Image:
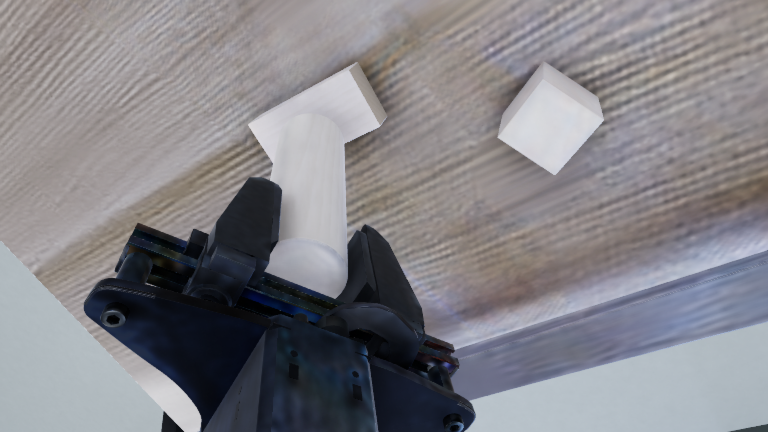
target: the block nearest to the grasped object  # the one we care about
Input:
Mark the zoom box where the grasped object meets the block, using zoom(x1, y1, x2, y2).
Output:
zoom(50, 0, 410, 360)
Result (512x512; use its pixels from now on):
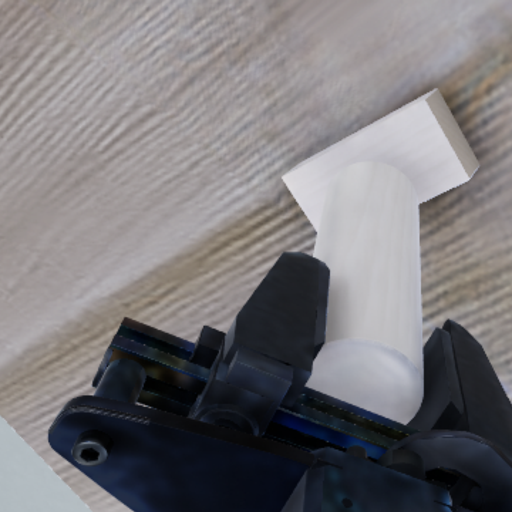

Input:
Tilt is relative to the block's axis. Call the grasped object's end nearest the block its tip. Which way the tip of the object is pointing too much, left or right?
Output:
It points too much to the left.

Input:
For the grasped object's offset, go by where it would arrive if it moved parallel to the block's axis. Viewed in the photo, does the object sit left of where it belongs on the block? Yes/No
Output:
No

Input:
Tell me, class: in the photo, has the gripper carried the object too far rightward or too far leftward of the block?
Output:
It has carried it too far rightward.

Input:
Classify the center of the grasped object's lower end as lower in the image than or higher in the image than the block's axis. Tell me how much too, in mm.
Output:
3.0 mm lower

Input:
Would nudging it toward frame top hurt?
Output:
No

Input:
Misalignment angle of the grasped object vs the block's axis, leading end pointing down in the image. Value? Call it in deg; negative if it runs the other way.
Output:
-5
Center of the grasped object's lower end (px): [371, 204]
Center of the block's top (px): [372, 178]
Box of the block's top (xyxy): [280, 98, 470, 248]
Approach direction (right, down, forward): [0.25, -0.48, 0.84]
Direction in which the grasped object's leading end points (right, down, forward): [-0.07, -0.56, 0.82]
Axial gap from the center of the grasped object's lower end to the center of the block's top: 14.5 mm
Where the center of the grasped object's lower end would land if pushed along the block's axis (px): [387, 188]
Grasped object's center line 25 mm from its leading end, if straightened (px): [340, 236]
